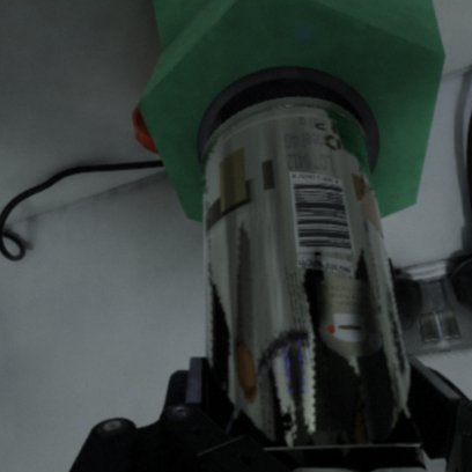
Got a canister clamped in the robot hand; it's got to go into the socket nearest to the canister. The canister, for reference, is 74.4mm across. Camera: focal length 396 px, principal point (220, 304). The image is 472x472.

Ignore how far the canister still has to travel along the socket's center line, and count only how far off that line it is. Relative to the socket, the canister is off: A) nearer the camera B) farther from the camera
A
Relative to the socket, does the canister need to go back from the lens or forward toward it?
Back from the lens, 7.7 mm.
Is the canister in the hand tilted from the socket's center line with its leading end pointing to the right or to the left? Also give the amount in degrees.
left, 10.7°
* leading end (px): (281, 164)
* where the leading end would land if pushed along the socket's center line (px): (284, 144)
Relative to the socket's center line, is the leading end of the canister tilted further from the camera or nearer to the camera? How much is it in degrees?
nearer, 10.5°
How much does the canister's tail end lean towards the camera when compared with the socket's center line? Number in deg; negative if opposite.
-10.5
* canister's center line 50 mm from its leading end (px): (291, 261)
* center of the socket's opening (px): (284, 158)
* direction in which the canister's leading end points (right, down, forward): [-0.03, -0.93, 0.36]
